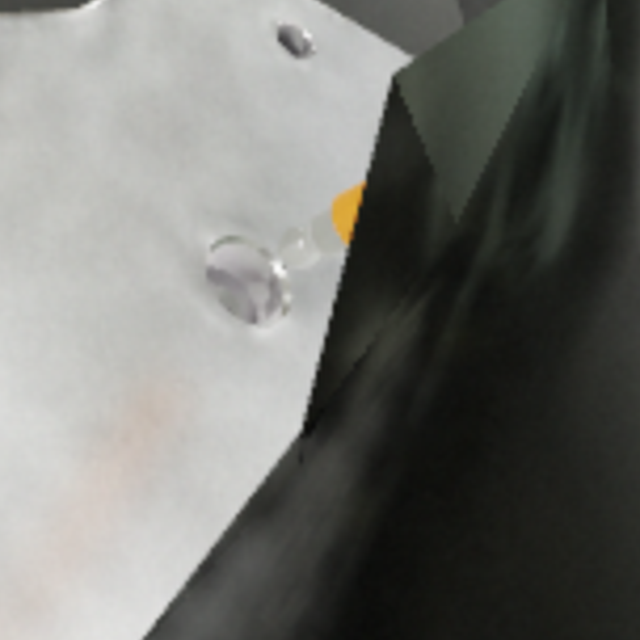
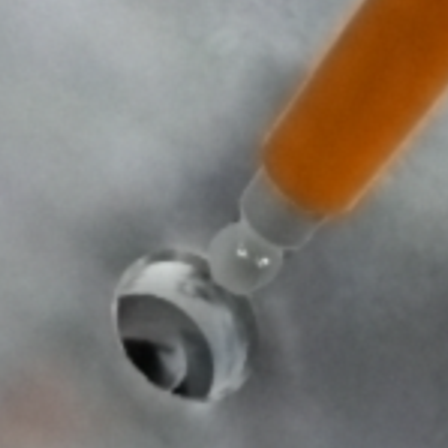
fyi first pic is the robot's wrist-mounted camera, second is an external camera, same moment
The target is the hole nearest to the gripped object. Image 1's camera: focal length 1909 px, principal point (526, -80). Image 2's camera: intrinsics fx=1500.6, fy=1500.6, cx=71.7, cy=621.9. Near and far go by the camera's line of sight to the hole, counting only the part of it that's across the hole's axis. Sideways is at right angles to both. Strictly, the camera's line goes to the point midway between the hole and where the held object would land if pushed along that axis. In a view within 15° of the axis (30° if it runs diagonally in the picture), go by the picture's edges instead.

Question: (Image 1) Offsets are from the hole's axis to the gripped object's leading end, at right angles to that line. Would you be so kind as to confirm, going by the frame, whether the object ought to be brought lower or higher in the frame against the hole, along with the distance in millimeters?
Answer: Higher, 0.7 mm
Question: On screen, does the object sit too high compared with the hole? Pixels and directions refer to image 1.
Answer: No
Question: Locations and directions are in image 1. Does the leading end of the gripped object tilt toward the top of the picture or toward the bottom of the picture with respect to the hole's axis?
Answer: Up
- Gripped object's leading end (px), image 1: (288, 253)
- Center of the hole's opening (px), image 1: (248, 280)
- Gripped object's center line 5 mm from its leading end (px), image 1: (316, 239)
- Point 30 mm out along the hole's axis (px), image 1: (392, 154)
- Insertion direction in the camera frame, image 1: [-0.64, 0.60, 0.48]
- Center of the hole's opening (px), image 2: (186, 325)
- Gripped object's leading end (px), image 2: (231, 274)
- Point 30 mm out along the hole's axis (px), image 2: (404, 126)
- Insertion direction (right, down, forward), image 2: [-0.39, 0.24, 0.89]
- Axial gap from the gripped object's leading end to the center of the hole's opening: 7.8 mm
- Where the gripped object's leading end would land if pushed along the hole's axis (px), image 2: (185, 317)
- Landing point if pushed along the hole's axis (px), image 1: (252, 284)
